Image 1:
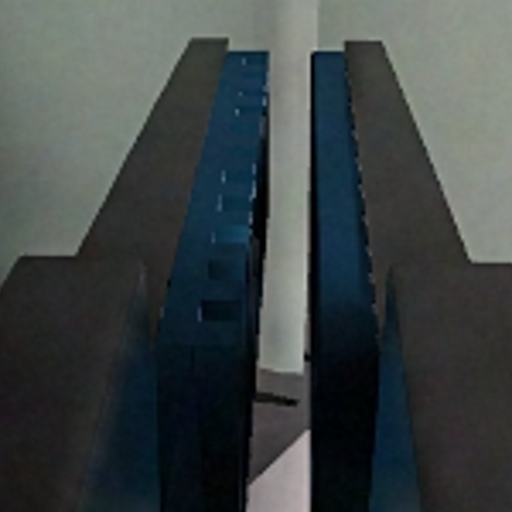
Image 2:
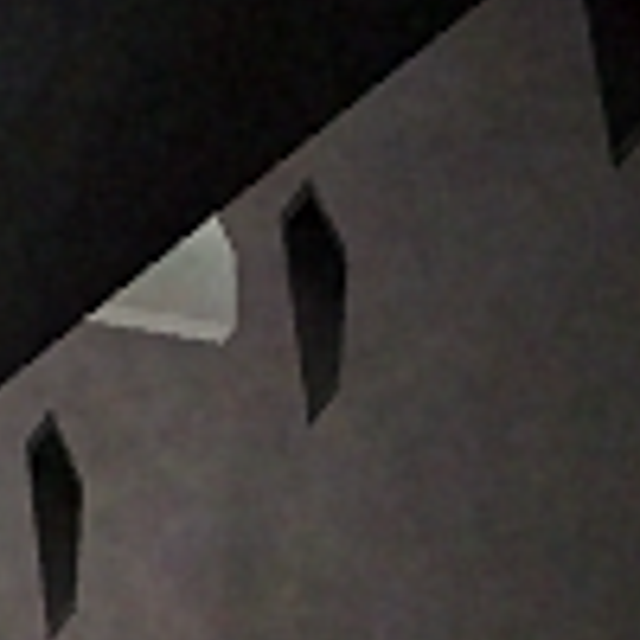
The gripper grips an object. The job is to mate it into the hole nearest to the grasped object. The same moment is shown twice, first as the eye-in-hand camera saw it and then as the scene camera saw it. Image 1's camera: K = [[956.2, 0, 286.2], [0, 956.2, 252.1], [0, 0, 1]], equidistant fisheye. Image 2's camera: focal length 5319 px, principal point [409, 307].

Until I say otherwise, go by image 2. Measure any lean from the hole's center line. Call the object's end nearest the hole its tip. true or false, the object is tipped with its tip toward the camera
false

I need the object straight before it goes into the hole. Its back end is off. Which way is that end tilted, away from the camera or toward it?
Toward the camera.
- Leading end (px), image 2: [223, 270]

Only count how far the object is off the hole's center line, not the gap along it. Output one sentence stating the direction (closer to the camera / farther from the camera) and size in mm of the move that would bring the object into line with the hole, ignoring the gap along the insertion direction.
Move it 2.6 mm closer to the camera.
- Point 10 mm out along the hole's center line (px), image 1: [269, 298]
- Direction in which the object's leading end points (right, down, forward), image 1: [-0.01, 0.96, 0.28]
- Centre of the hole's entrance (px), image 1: [255, 396]
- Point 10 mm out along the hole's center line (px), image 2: [76, 256]
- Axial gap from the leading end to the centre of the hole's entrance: 2.6 mm
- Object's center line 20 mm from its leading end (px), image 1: [280, 174]
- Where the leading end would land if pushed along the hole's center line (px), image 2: [285, 279]
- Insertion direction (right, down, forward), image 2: [0.85, 0.12, 0.52]
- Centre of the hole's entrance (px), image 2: [320, 291]
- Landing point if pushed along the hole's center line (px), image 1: [275, 394]
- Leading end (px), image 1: [279, 370]

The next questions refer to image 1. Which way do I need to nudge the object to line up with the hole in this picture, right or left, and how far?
Left, 2.0 mm

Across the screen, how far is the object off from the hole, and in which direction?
2.0 mm to the right
